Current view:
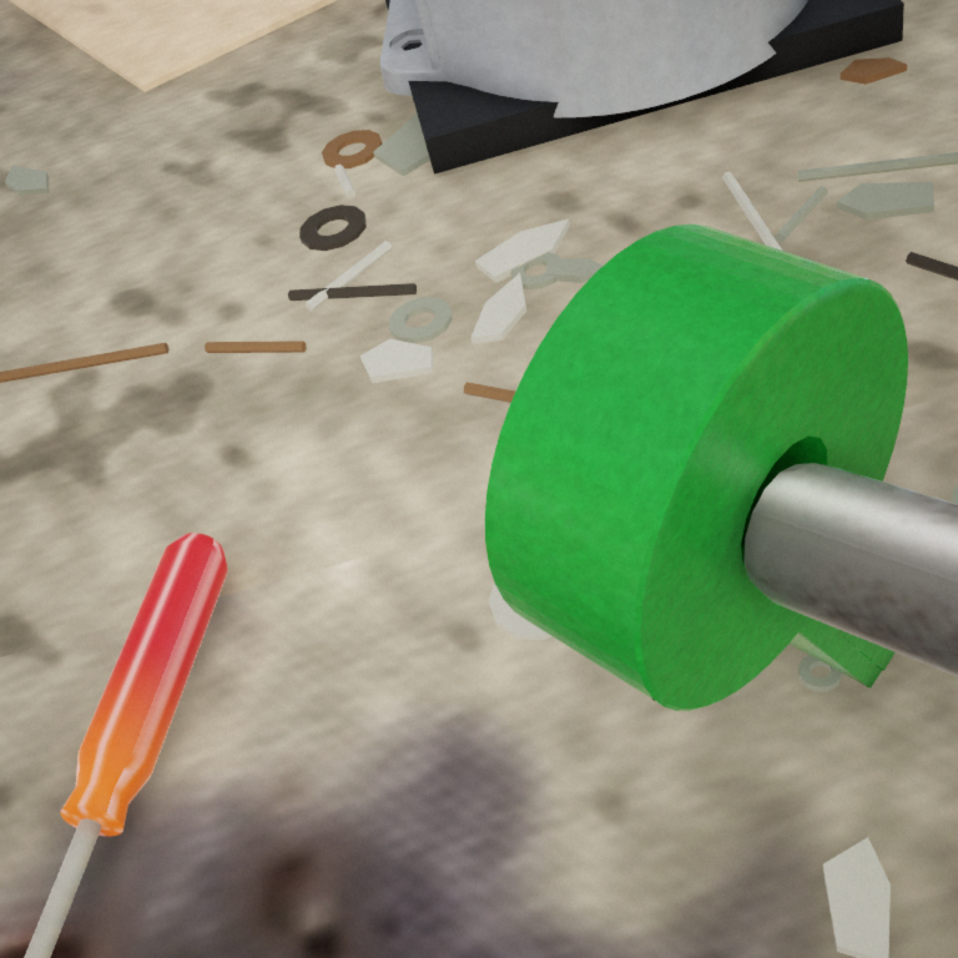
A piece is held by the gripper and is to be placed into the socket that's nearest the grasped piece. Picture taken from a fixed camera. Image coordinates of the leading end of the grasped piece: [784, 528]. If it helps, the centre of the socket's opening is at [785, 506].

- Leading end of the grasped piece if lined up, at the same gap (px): [800, 513]
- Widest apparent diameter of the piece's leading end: 137 px
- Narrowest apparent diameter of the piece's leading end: 70 px
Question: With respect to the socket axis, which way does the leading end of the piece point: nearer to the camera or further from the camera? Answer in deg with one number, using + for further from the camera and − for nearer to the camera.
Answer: 7
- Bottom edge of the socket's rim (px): [751, 573]
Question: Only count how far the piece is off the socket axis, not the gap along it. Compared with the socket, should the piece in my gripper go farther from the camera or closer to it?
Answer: It should go farther from the camera.
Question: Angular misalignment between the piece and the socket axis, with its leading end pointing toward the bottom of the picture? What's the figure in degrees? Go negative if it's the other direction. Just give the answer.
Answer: 6
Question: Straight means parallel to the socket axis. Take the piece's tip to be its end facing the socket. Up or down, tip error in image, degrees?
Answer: Down 6°
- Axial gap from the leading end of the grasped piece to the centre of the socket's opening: 3 mm
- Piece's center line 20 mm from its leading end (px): [906, 571]
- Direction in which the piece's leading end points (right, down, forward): [-0.67, -0.27, 0.69]
